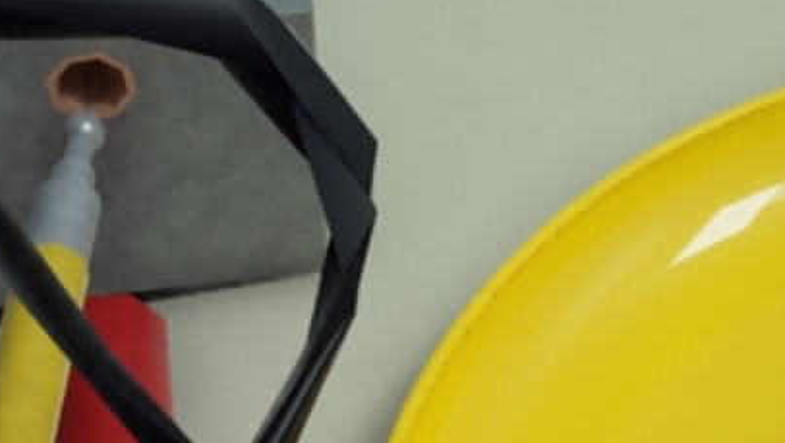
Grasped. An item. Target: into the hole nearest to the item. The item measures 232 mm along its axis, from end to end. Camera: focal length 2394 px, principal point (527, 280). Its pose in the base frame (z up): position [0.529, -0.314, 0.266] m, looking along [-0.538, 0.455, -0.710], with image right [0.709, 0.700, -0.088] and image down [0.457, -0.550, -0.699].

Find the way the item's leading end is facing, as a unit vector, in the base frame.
[-0.68, 0.73, 0.03]
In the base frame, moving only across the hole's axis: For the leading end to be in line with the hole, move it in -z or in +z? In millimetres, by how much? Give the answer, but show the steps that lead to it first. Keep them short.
Move right ≈ 0.6 mm, along [0.57, 0.80, -0.16]
Move away from the camera ≈ 2.4 mm, along [-0.10, -0.13, -0.99]
z: 0.6 × -0.16 + 2.4 × -0.99 = -2.5 mm
=> -z, 2.5 mm
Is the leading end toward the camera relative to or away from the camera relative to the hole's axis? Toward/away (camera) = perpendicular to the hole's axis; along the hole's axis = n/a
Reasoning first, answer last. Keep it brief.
Leading end at (88, 111), hole at (91, 87)
Gap along the axis ≈ 8.3 mm
Pushed straight in, it lands at (85, 74)
Its miss has a component of 13.2 px toward the camera
Scale that way ≈ 5.41 px/mm
Offset = 13.2 / 5.41 = 2.4 mm
=> Toward
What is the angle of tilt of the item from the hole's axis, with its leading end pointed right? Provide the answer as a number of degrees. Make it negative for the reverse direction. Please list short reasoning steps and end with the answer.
Leading end at (88, 111)
50 mm back along its center line: (27, 381)
If it were straight, that would be at (104, 365)
The difference has a component of 78.9 px left
At about 8.05 px/mm, that's 78.9 / 8.05 = 9.8 mm
Its rear end leans asin(9.8 / 50) = 11° that way, so its leading end points right
=> 11
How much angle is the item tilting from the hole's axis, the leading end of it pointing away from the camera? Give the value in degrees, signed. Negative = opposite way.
-3
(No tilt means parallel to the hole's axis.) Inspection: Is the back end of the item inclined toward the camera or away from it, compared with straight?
The back end is inclined 3° away from the camera.
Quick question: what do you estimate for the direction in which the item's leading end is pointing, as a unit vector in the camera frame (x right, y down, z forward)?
[0.03, -0.73, 0.68]
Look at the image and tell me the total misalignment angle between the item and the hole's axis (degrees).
12°
